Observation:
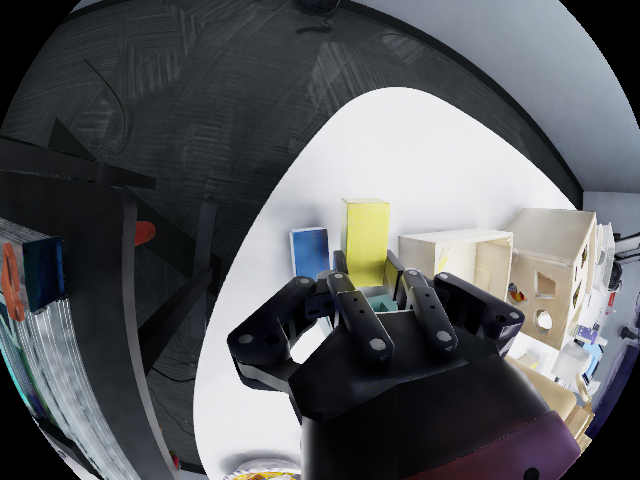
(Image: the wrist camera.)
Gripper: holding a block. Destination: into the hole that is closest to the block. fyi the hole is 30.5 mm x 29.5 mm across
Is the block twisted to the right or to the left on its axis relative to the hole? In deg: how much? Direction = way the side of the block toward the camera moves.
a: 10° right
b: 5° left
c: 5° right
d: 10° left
d
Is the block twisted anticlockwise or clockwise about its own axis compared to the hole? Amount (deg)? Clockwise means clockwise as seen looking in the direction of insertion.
clockwise, 10°
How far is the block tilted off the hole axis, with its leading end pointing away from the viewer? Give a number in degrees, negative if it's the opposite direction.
-4
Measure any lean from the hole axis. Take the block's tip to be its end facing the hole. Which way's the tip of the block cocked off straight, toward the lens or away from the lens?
Toward
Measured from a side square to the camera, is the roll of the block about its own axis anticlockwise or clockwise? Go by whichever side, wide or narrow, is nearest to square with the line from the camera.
anticlockwise
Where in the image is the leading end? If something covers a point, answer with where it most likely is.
[360, 278]
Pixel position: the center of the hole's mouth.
[373, 314]
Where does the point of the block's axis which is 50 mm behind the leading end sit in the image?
[363, 213]
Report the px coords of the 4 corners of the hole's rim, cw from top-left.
[350, 307], [381, 301], [396, 320], [363, 328]
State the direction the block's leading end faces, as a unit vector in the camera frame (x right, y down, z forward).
[0.01, 0.96, 0.30]
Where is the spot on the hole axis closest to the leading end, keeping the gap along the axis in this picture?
[377, 277]
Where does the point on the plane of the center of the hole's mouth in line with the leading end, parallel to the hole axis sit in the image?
[357, 315]
